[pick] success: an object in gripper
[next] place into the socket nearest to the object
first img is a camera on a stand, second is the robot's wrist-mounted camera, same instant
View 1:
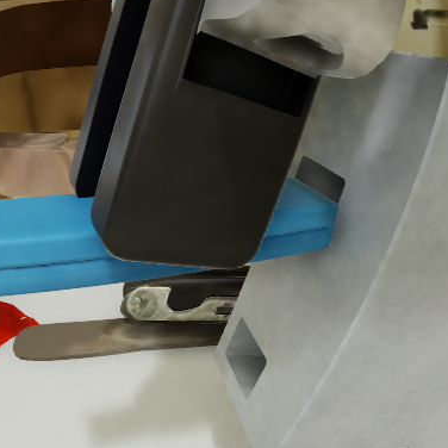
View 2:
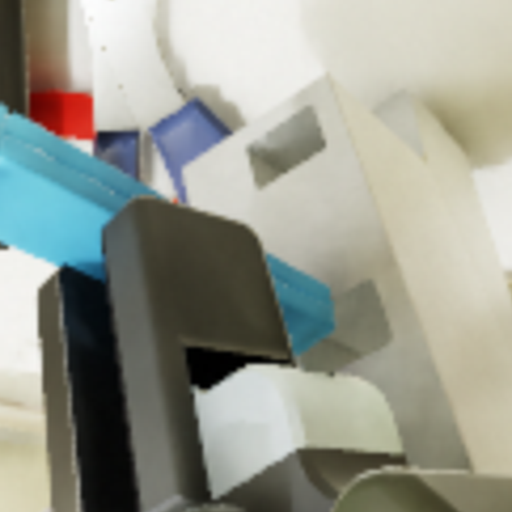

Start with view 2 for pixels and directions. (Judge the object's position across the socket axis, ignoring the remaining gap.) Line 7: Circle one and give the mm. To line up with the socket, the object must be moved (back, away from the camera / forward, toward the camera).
Forward, toward the camera, 4.4 mm

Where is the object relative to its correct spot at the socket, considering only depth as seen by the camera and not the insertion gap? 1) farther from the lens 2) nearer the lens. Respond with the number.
1

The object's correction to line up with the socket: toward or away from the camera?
Toward

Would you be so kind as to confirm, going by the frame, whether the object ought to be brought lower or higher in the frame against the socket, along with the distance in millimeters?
Higher, 2.1 mm

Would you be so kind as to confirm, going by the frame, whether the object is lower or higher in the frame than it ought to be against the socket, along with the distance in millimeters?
Lower, 2.1 mm

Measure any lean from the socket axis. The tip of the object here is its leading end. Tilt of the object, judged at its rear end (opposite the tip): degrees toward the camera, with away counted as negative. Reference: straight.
-15°
